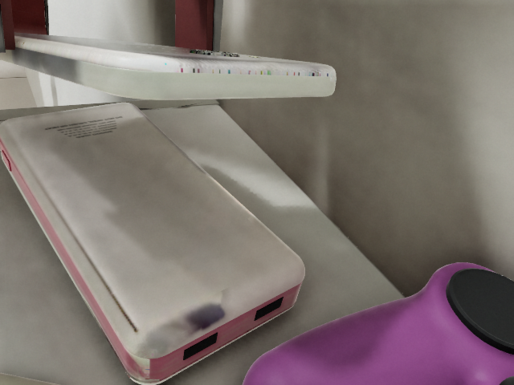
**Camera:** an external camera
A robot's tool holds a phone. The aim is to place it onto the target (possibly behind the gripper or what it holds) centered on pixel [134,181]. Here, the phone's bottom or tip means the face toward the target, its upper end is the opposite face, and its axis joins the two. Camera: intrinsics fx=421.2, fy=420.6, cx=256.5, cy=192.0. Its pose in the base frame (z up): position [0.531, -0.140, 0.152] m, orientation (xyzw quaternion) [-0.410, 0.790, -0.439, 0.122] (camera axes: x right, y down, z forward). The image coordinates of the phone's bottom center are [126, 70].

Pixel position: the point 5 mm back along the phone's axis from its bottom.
[126, 55]
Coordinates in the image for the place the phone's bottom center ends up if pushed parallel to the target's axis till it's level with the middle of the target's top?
[127, 178]
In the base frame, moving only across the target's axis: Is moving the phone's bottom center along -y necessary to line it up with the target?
yes
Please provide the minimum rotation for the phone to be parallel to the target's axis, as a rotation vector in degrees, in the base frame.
[-8, -16, 0]
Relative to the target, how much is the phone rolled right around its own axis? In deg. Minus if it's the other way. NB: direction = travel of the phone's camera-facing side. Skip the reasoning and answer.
2
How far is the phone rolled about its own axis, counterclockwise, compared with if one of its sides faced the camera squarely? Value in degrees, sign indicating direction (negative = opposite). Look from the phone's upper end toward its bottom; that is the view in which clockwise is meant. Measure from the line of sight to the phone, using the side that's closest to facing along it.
27
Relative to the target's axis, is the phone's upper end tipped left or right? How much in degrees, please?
0 deg
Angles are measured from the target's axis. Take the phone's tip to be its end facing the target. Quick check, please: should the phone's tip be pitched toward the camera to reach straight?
No
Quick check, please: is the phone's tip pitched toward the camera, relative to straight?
Yes
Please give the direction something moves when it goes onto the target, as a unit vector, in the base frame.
[0.00, 0.00, -1.00]
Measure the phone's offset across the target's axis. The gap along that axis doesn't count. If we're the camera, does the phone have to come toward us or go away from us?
toward us
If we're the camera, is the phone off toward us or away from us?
away from us
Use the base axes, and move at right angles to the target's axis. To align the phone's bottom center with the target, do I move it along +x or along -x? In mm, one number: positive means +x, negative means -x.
-3
